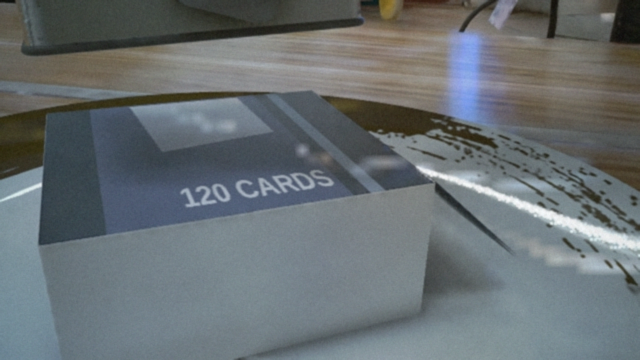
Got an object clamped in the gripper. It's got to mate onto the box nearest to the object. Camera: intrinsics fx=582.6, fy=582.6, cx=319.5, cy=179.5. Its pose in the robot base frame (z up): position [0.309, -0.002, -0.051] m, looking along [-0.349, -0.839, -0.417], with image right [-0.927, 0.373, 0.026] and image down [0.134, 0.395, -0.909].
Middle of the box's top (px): [219, 142]
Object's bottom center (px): [190, 28]
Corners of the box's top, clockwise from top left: [45, 112], [315, 89], [442, 181], [34, 246]
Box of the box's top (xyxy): [34, 89, 442, 246]
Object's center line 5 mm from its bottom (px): [187, 7]
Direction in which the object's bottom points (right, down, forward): [0.04, 0.93, 0.37]
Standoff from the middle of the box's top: 27 mm
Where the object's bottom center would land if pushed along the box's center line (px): [196, 134]

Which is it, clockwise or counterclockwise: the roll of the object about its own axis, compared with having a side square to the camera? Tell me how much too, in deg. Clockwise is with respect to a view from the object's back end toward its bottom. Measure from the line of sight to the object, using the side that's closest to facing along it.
Counterclockwise, 11°

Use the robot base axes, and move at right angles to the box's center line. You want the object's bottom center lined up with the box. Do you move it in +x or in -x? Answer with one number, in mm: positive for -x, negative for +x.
4

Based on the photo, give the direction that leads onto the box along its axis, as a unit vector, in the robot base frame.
[0.00, 0.00, -1.00]

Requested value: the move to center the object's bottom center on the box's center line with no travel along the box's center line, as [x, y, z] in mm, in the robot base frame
[-4.2, 7.9, 0.0]

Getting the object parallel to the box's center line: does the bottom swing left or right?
Left

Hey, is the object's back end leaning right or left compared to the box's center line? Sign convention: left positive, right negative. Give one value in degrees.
3

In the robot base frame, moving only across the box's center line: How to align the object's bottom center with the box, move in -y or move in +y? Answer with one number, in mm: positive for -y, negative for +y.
-8

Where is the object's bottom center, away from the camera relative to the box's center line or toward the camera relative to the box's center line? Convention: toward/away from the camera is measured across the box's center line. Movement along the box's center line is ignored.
Away

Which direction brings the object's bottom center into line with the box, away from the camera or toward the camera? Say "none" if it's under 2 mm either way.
Toward

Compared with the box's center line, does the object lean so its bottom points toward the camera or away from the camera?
Toward

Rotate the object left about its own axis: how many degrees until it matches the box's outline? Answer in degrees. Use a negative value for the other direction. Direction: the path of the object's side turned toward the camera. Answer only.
2

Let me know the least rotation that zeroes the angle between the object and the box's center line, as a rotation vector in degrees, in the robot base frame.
[-4, -2, 0]
